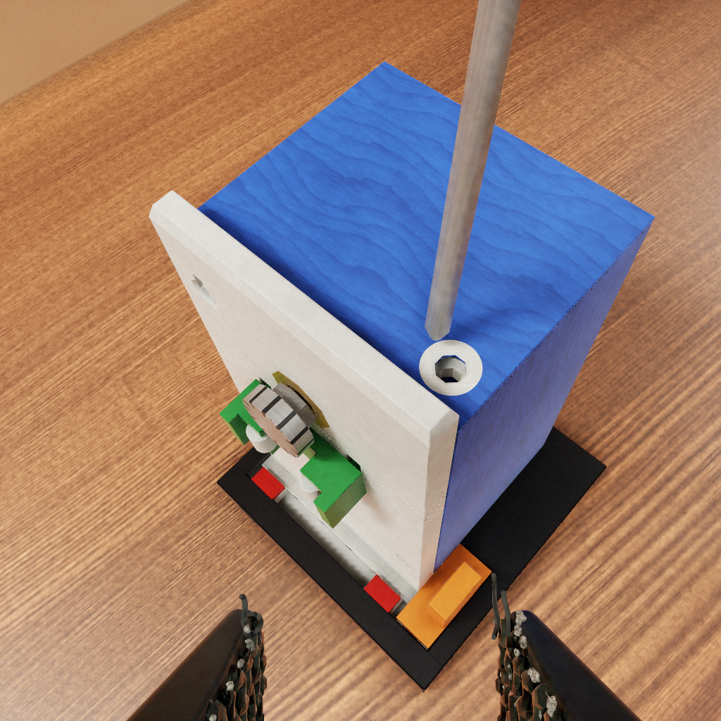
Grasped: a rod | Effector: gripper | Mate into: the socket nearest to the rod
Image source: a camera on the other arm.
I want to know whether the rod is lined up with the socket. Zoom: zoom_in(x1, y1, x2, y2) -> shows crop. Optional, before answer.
zoom_in(370, 270, 530, 430)
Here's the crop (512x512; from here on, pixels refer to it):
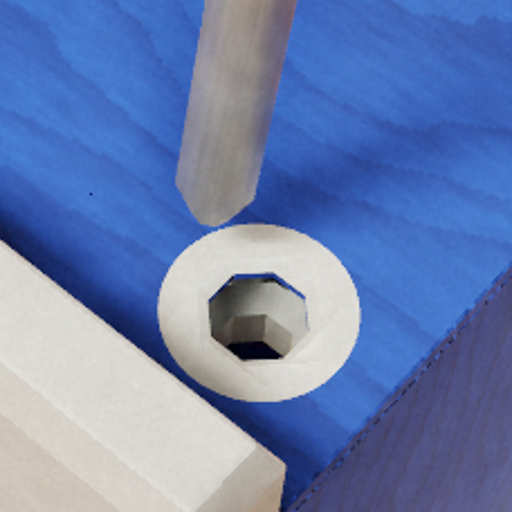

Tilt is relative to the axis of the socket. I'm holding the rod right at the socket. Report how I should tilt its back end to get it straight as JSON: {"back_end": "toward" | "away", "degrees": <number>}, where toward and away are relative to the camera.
{"back_end": "toward", "degrees": 8}

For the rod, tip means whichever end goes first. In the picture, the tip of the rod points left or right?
left

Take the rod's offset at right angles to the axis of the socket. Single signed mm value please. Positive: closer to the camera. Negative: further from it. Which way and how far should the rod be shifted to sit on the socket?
7

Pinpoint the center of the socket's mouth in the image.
[258, 311]

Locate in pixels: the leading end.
[210, 213]

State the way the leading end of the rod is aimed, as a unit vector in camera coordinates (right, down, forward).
[-0.03, 0.58, 0.82]

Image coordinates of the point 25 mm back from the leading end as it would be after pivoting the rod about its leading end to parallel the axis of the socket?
[221, 56]

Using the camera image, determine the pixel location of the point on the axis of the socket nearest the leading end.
[261, 285]

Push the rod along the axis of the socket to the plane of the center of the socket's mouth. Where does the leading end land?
[208, 240]
